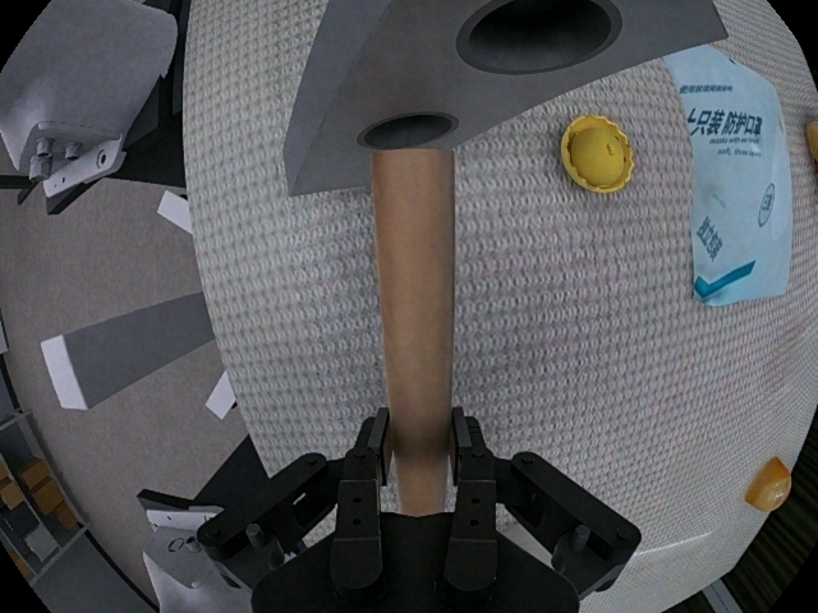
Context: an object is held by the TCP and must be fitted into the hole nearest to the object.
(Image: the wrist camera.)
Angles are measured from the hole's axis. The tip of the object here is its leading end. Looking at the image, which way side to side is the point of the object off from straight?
Right

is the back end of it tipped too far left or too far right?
left

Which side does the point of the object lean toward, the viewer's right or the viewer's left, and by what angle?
The viewer's right, 9°

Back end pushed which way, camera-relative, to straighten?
Toward the camera.

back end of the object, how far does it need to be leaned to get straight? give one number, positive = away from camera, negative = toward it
-12°

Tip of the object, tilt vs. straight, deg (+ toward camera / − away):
12°

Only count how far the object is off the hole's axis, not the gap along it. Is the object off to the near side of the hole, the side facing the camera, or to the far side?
far

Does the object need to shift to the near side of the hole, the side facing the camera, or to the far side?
near
